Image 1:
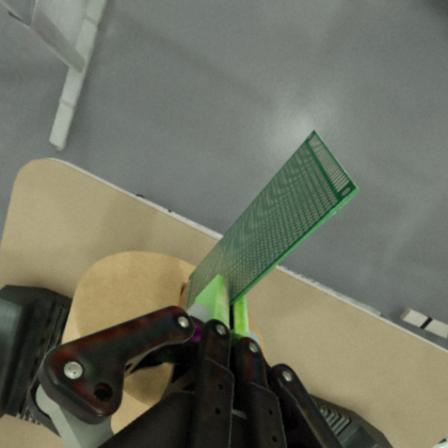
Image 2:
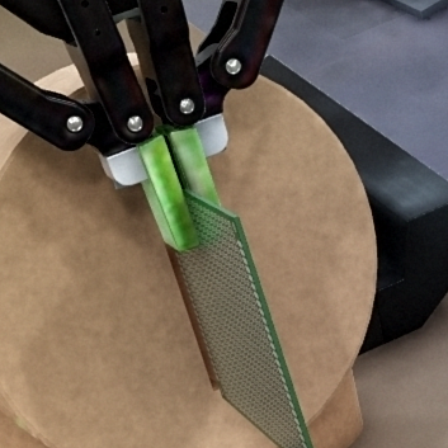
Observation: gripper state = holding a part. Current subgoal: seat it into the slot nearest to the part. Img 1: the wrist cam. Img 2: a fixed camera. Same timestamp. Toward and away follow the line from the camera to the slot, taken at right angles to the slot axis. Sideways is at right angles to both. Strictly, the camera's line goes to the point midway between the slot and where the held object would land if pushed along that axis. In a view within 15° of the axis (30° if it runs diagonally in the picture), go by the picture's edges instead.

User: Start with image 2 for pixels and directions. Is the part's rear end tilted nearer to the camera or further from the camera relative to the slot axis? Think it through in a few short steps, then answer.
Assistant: Leading end at (188, 285)
50 mm back along its center line: (222, 310)
If it were straight, that would be at (242, 306)
The difference has a component of 17.3 px nearer to the camera
At about 3.0 px/mm, that's 17.3 / 3.0 = 5.8 mm
Its rear end leans asin(5.8 / 50) = 7° that way, so its leading end points further from the camera
Final answer: Nearer
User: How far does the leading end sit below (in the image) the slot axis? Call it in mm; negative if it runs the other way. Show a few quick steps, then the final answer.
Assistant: Leading end at (188, 285), slot at (181, 274)
Gap along the axis ≈ 5.3 mm
Pushed straight in, it lands at (182, 283)
Its miss has a component of 7.4 px toward the bottom of the picture
Scale that way ≈ 3.03 px/mm
Offset = 7.4 / 3.03 = 2.4 mm
Final answer: 2.4
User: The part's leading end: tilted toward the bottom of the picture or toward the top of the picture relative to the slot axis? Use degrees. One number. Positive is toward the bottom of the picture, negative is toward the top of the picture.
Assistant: -4
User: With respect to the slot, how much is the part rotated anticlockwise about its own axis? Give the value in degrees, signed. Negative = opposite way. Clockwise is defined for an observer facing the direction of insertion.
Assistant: -1
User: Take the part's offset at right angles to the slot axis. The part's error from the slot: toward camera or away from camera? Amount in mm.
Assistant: Away from camera, 1.4 mm.
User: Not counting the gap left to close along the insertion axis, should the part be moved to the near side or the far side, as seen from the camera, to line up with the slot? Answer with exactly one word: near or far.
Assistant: near
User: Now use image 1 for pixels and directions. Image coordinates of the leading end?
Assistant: (183, 311)
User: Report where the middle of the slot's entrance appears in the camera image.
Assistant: (178, 318)
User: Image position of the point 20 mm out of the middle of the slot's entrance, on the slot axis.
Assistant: (191, 299)
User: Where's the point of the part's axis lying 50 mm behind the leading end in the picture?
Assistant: (229, 262)
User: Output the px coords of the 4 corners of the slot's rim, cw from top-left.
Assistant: (182, 281), (187, 283), (173, 367), (166, 364)
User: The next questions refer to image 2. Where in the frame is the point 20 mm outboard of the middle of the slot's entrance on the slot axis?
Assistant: (202, 282)
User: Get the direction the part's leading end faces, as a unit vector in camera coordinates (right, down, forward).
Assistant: [-0.25, -0.14, 0.96]
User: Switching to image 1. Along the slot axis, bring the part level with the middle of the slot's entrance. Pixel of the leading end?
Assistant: (180, 315)
